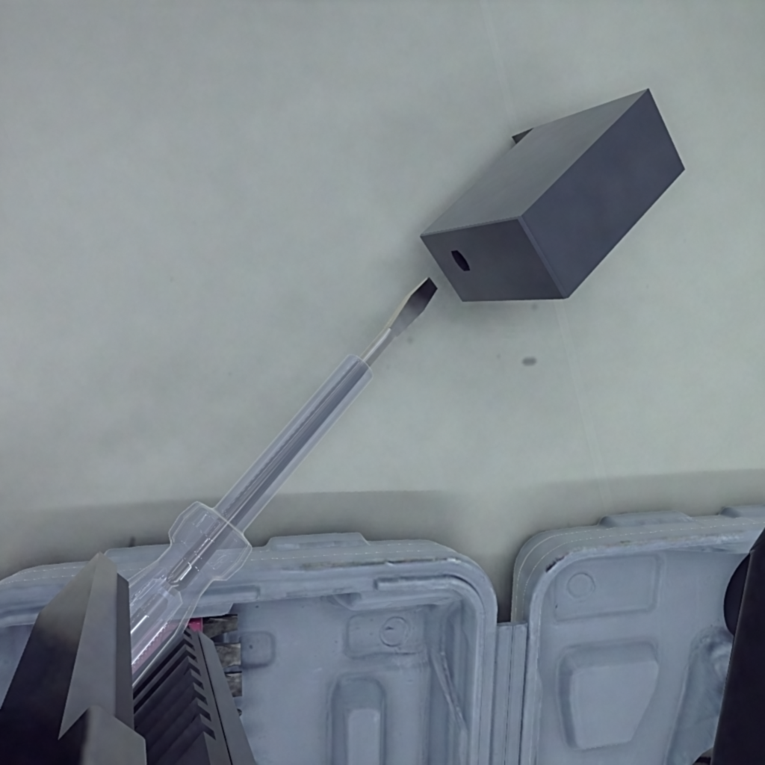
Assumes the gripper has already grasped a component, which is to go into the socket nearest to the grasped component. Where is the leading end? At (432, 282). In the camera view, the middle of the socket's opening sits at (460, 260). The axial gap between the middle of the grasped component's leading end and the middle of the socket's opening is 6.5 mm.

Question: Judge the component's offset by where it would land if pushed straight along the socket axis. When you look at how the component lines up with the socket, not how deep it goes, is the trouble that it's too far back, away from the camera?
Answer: Yes

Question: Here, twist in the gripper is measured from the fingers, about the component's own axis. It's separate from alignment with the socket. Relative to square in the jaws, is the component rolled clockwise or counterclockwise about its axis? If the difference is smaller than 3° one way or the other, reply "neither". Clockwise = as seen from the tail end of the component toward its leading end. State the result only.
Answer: Clockwise

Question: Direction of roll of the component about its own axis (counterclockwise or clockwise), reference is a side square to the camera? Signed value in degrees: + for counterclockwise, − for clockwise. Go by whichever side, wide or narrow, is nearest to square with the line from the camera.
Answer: -24
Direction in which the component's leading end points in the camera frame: [0.60, -0.72, 0.35]
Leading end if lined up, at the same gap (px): (439, 281)
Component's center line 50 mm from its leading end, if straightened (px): (248, 464)
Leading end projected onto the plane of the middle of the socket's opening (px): (453, 262)
